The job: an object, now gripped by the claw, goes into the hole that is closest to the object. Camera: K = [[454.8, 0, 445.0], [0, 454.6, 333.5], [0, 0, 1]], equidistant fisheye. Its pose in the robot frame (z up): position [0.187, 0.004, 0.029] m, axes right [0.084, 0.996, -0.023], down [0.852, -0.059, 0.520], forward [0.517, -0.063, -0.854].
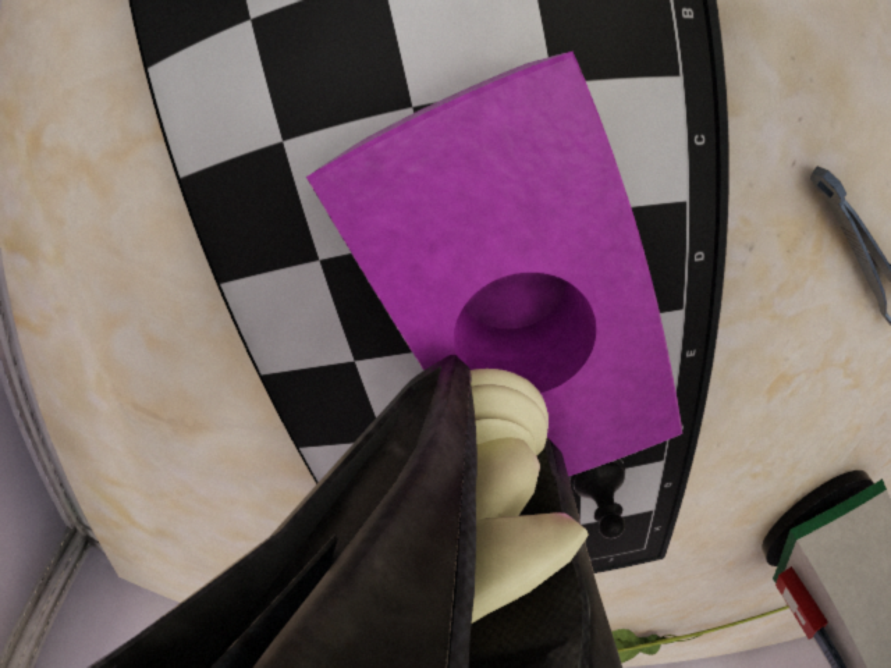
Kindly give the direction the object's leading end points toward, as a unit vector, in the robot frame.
[0.03, -0.03, -1.00]
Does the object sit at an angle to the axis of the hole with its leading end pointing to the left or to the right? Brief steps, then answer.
Leading end at (483, 419)
30 mm back along its center line: (495, 546)
If it were straight, that would be at (490, 549)
The difference has a component of 6.1 px to the right
At about 6.67 px/mm, that's 6.1 / 6.67 = 0.9 mm
Its rear end leans asin(0.9 / 30) = 2° that way, so its leading end points to the left
So: Left
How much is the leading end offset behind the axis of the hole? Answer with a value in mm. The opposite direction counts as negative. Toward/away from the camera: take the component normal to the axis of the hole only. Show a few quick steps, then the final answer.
Leading end at (483, 419), hole at (526, 339)
Gap along the axis ≈ 2.6 mm
Pushed straight in, it lands at (482, 410)
Its miss has a component of 64.9 px away from the viewer
Scale that way ≈ 4.16 px/mm
Offset = 64.9 / 4.16 = 15.6 mm
So: 15.6
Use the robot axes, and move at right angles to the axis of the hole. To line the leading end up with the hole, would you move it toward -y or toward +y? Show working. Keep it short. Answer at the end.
Move to the right ≈ 10.1 mm, along [-0.10, 1.00, 0.00]
Move away from the viewer ≈ -15.6 mm, along [1.00, 0.10, 0.00]
y: 10.1 × 1.0 + -15.6 × 0.1 = 8.5 mm
So: +y
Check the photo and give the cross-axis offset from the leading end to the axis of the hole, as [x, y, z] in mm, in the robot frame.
[-16.5, 8.6, 0.0]
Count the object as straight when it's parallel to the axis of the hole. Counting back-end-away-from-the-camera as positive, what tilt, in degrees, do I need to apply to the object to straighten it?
2 degrees
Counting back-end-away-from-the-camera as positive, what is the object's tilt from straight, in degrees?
-2 degrees
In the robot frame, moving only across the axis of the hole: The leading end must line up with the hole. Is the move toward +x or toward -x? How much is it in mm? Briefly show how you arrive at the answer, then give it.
Move to the right ≈ 10.1 mm, along [-0.10, 1.00, 0.00]
Move away from the viewer ≈ -15.6 mm, along [1.00, 0.10, 0.00]
x: 10.1 × -0.1 + -15.6 × 1.0 = -16.6 mm
So: 16.6 mm -x
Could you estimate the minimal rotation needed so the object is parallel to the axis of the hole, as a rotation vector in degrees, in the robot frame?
[2, 2, 0]
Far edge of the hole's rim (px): (531, 394)
